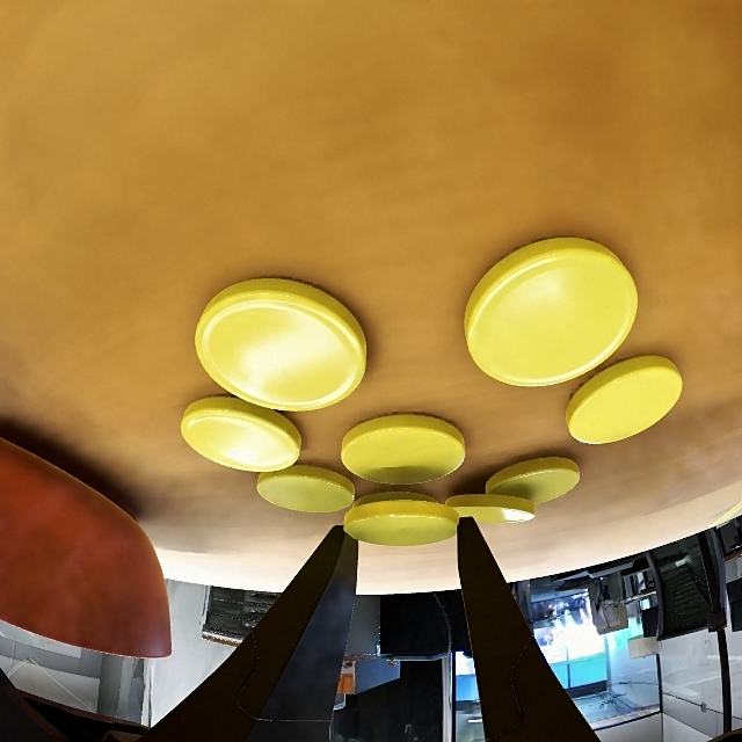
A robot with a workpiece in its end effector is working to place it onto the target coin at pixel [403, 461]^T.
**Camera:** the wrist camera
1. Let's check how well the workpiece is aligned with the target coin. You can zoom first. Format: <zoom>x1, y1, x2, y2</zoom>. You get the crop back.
<zoom>340, 360, 550, 570</zoom>
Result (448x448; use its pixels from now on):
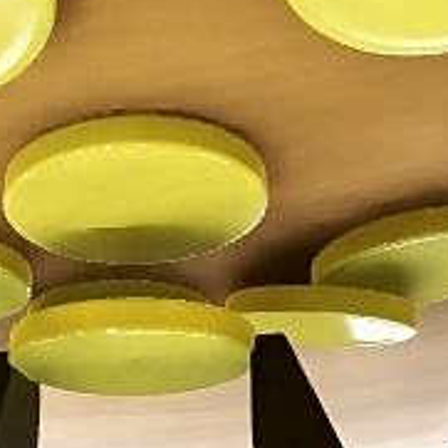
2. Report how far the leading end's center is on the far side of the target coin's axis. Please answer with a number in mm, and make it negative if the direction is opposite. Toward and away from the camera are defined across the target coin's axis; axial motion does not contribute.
+13
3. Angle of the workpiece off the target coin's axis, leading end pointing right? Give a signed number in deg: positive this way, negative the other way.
+1
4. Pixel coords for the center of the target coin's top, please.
(135, 214)
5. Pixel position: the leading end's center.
(133, 338)
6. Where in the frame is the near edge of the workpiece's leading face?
(132, 296)
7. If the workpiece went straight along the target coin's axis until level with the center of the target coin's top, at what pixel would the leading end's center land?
(132, 263)
